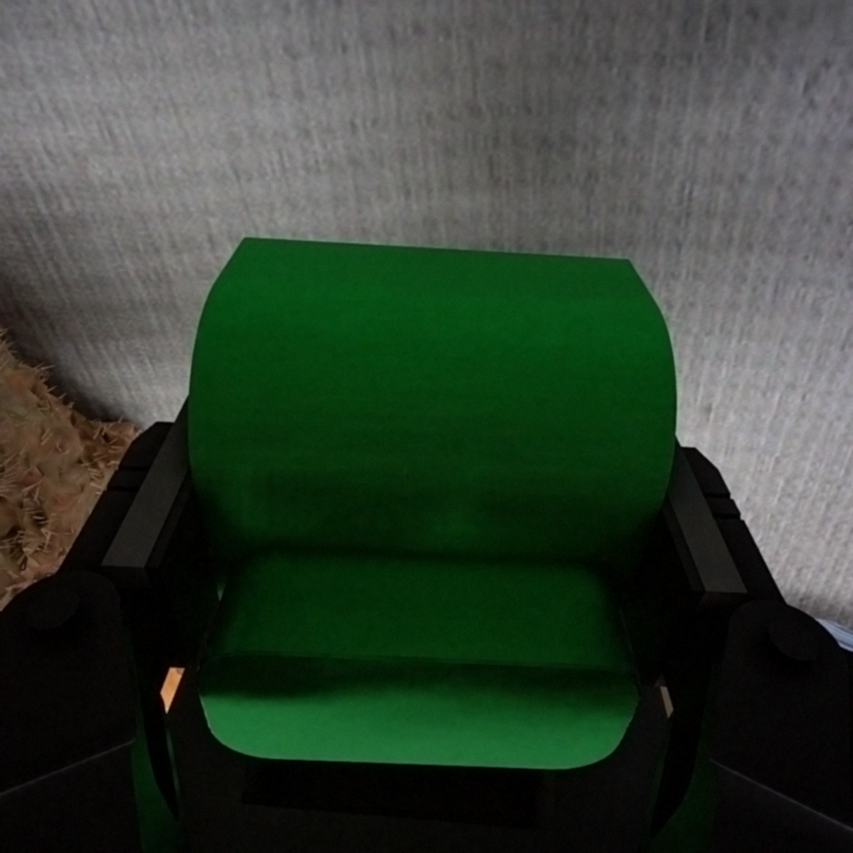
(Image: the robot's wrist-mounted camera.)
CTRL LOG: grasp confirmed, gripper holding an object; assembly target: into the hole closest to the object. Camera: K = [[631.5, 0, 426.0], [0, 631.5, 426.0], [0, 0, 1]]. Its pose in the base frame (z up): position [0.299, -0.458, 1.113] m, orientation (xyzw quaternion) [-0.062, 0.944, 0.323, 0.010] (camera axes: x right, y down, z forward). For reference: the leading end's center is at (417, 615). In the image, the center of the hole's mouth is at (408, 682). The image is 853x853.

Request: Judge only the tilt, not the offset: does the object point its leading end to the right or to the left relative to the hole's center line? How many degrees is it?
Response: 0°

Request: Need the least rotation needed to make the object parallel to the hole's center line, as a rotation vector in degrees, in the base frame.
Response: [-1, 0, 0]

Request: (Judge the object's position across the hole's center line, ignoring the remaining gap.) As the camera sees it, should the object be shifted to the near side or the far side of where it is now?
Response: the far side

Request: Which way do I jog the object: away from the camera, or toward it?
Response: away

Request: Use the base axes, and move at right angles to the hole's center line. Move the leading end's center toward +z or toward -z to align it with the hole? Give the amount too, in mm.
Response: -z, 6 mm

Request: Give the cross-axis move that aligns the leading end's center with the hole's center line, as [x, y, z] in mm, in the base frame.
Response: [0.9, 0.0, -5.7]

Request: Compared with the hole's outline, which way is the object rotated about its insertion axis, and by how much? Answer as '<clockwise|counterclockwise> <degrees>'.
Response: counterclockwise 3

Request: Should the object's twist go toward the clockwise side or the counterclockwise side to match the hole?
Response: clockwise

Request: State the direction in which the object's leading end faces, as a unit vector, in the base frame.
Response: [-0.06, 1.00, 0.01]

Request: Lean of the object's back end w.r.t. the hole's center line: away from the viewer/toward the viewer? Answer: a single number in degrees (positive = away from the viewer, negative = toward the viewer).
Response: 1

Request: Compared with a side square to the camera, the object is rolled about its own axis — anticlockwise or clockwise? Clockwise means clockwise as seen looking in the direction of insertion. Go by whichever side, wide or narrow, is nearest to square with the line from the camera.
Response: Anticlockwise

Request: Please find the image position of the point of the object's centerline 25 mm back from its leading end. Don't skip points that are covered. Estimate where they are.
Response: (424, 519)

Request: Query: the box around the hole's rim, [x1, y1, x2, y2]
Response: [228, 572, 565, 831]

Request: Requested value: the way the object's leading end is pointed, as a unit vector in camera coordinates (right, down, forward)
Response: [-0.06, 0.80, 0.60]

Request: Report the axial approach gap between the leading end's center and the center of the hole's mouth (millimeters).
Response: 32 mm

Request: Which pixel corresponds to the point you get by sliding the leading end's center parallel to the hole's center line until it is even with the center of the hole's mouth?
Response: (410, 707)

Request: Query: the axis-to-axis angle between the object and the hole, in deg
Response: 1°
